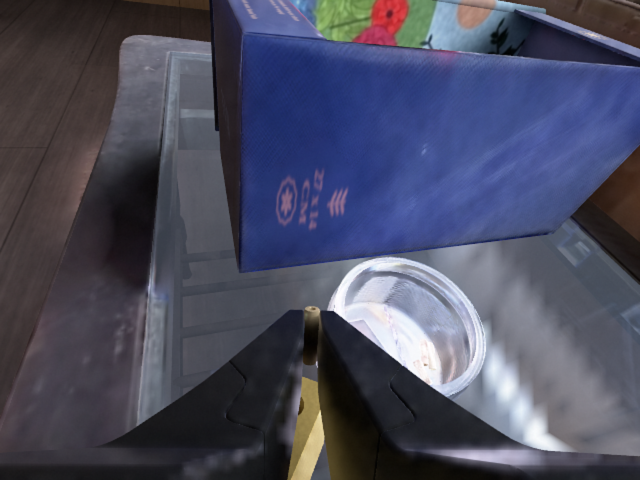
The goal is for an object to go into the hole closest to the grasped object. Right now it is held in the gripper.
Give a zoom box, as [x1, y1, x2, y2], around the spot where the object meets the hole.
[260, 290, 420, 450]
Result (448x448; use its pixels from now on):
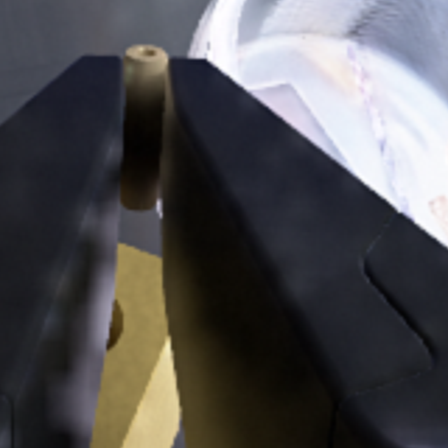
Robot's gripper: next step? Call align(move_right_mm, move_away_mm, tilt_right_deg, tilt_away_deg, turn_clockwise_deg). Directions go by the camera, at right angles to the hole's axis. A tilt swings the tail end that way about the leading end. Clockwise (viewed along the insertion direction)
align(-5.1, -0.4, 1, -16, 0)
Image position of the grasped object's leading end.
(138, 201)
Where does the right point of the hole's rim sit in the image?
(124, 322)
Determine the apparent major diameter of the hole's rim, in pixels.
86 px
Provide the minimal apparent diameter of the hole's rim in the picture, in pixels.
75 px
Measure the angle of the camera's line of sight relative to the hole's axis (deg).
37.1°
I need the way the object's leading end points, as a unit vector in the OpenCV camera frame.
[-0.05, 0.98, 0.18]
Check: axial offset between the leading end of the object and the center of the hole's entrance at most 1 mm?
No
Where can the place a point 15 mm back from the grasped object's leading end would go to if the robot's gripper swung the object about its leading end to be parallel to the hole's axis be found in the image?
(148, 80)
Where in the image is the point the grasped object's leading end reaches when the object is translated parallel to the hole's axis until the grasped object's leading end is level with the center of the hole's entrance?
(129, 319)
